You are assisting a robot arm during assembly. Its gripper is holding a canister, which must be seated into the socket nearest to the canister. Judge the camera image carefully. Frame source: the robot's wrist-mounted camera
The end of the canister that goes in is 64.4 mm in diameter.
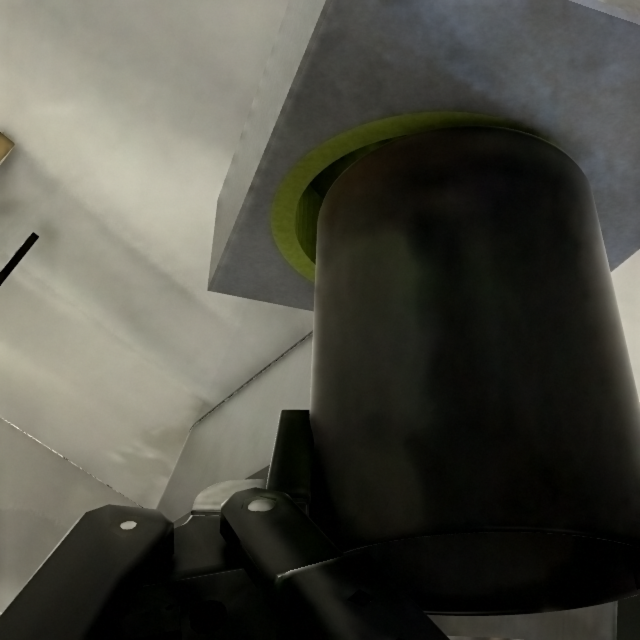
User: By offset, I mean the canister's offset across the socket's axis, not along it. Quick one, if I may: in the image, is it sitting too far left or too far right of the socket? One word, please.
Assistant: right

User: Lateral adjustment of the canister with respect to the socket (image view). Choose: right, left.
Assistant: Left

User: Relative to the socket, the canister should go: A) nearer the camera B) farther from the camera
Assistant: B
